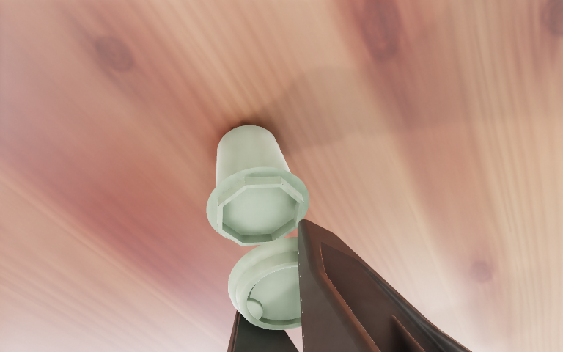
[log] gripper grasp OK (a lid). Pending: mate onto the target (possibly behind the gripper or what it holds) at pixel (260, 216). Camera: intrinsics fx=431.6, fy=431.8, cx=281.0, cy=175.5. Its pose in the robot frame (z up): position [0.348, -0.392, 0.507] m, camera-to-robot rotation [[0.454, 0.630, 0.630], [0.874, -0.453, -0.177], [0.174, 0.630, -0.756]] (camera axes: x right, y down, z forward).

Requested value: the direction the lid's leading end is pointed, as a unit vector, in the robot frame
[0.06, -0.03, -1.00]

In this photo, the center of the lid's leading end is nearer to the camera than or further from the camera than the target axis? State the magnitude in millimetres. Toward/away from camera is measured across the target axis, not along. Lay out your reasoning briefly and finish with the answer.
Leading end at (286, 279), target at (260, 216)
Gap along the axis ≈ 22.1 mm
Pushed straight on, it lands at (274, 227)
Its miss has a component of 13.9 px further from the camera
Scale that way ≈ 2.03 px/mm
Offset = 13.9 / 2.03 = 6.8 mm
So: 6.8 mm further

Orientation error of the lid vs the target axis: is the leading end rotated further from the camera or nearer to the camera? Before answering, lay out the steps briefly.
If it were straight, the lid would be seen about 54° from end-on
It's seen about 50° from end-on
Its back end leans 54 - 50 = 4° nearer to the camera, so its leading end points further from the camera
So: Further

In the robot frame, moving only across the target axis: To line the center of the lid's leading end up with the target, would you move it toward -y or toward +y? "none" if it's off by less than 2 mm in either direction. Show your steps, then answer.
Move to the right ≈ -4.0 mm, along [0.35, 0.94, 0.00]
Move further from the camera ≈ -6.8 mm, along [0.94, -0.35, 0.00]
y: -4.0 × 0.94 + -6.8 × -0.35 = -1.4 mm
So: none
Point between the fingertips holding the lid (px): (287, 269)
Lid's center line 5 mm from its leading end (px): (289, 292)
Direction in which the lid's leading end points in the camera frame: [-0.17, -0.58, 0.80]
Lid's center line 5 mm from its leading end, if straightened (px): (289, 293)
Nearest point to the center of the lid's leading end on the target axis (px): (270, 268)
